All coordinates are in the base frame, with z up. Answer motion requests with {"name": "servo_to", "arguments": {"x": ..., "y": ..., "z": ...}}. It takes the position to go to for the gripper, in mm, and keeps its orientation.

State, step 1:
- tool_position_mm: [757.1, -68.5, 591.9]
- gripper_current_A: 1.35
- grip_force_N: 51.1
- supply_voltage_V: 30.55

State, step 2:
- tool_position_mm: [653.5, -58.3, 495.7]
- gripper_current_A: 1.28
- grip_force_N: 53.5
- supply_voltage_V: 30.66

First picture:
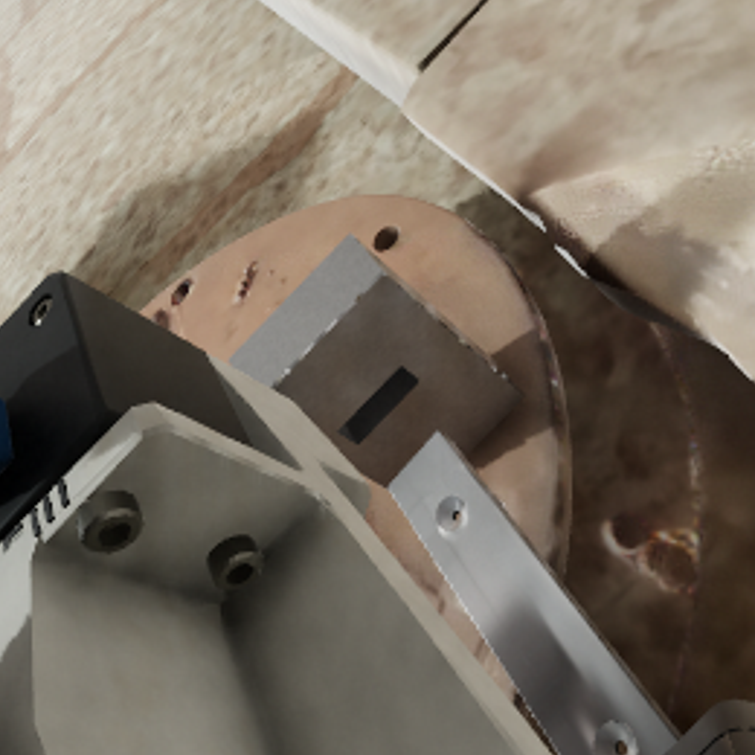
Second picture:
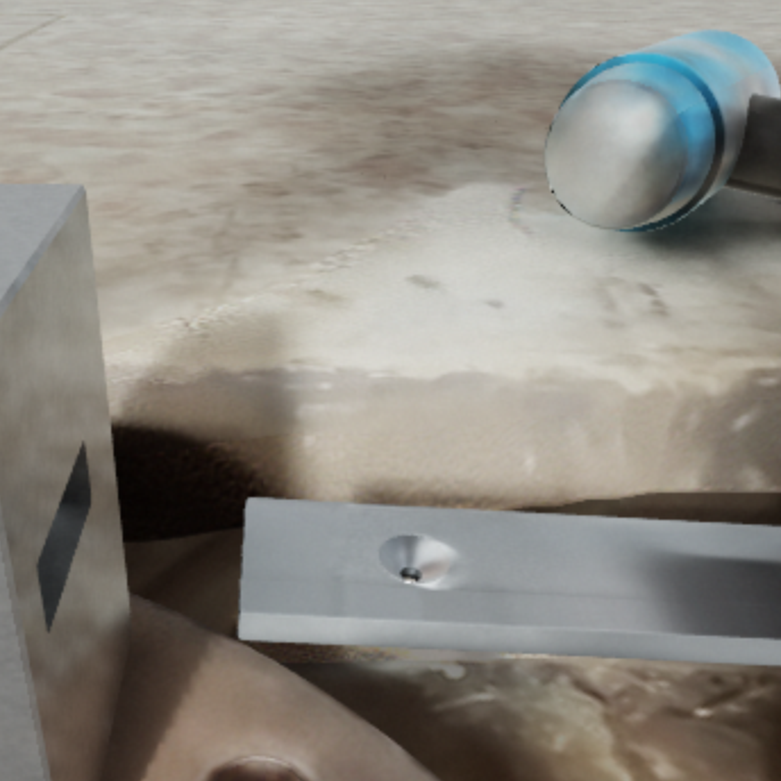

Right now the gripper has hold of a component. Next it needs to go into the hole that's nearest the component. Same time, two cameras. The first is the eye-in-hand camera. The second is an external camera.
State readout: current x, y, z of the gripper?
[653.5, -58.3, 495.7]
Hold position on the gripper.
{"name": "servo_to", "arguments": {"x": 653.5, "y": -58.3, "z": 495.7}}
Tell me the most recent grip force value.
53.5 N
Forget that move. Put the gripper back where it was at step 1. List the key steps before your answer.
Now at [653.5, -58.3, 495.7]
Move by [103.6, -10.2, 96.2]
x: 653.5 + 103.6 = 757.1
y: -58.3 - 10.2 = -68.5
z: 495.7 + 96.2 = 591.9
Answer: {"name": "servo_to", "arguments": {"x": 757.1, "y": -68.5, "z": 591.9}}
